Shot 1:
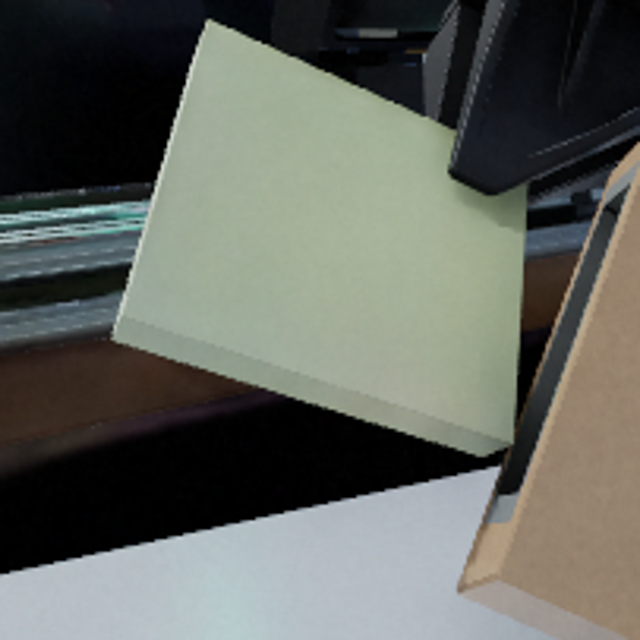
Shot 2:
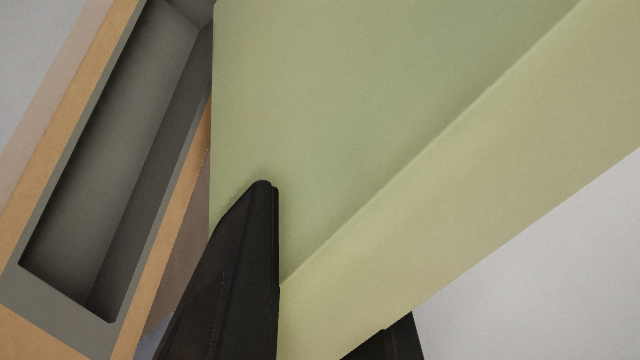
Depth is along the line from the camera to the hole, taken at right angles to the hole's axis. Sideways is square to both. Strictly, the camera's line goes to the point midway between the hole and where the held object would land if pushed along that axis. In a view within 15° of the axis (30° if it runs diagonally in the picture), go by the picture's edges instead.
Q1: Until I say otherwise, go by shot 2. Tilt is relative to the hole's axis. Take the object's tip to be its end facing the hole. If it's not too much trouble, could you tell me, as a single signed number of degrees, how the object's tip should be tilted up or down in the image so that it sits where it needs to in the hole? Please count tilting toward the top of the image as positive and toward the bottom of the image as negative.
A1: +13°
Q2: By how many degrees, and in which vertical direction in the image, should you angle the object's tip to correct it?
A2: 13° up
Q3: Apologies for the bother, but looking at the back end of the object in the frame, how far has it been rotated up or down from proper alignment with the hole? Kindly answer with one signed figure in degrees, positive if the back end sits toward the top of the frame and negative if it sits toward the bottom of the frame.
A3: +13°
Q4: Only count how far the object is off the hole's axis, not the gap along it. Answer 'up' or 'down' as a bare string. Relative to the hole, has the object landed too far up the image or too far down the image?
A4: down
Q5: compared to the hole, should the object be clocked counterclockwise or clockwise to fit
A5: clockwise
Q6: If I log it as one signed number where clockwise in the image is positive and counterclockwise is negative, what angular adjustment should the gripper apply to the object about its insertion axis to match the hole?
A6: 10°
